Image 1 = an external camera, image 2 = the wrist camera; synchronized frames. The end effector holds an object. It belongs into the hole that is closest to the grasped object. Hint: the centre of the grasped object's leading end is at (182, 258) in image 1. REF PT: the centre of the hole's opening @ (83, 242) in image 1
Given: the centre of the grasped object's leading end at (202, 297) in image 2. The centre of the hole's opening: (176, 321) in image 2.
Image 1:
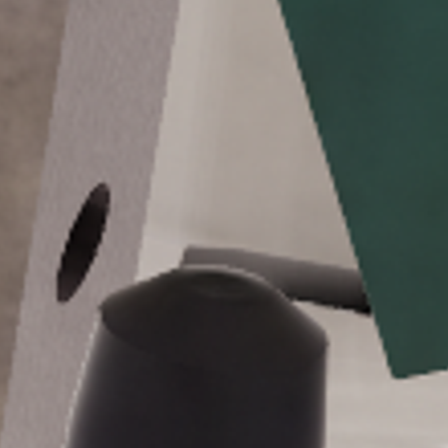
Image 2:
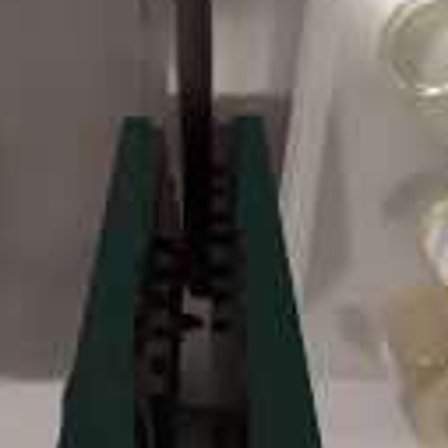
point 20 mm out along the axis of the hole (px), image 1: (421, 323)
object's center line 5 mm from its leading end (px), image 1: (269, 275)
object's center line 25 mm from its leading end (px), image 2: (198, 162)
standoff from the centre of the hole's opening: 7 mm
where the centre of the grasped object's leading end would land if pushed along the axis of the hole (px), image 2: (199, 330)
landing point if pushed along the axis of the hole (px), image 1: (67, 231)
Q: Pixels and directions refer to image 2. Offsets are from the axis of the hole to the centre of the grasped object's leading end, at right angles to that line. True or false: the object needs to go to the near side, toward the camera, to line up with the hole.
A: False
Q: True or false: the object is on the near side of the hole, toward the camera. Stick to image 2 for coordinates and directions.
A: True
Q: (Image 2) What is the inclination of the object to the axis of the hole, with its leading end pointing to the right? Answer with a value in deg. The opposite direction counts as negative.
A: 7
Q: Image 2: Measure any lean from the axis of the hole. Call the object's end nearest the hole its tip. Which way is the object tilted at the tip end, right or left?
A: Right
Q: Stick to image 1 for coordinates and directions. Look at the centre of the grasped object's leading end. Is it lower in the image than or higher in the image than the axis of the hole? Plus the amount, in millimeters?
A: 0 mm
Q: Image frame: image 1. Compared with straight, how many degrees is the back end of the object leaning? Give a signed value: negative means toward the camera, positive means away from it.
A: +6°
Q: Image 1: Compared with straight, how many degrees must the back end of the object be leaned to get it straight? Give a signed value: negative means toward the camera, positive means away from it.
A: -6°
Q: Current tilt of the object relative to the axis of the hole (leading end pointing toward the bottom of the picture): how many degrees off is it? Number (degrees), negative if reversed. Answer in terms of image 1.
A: 3
